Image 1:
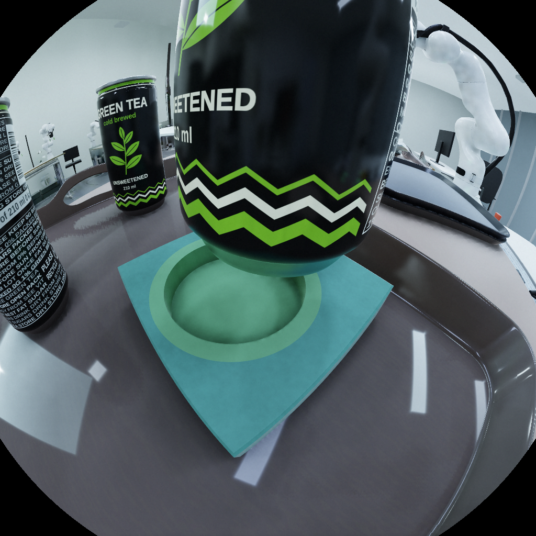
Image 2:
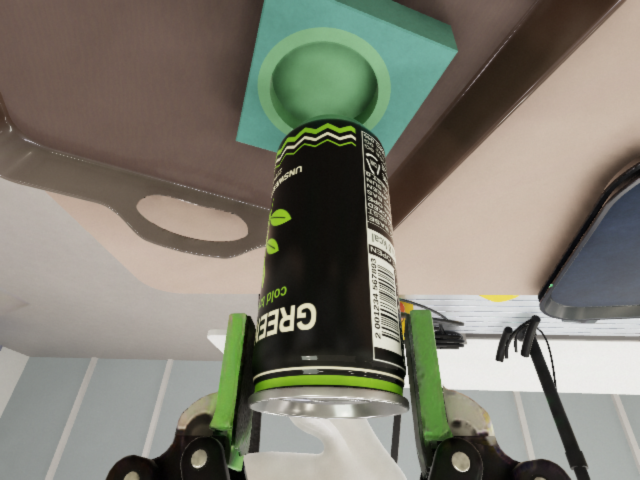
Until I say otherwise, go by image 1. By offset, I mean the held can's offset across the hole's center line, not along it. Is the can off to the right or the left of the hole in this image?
The right
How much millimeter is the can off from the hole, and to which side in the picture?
13.5 mm to the right
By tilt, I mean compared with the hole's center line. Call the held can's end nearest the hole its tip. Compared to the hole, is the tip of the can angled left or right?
Left.
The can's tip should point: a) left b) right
b
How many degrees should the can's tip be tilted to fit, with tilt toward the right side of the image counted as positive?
2°
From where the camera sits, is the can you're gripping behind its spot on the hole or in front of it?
In front
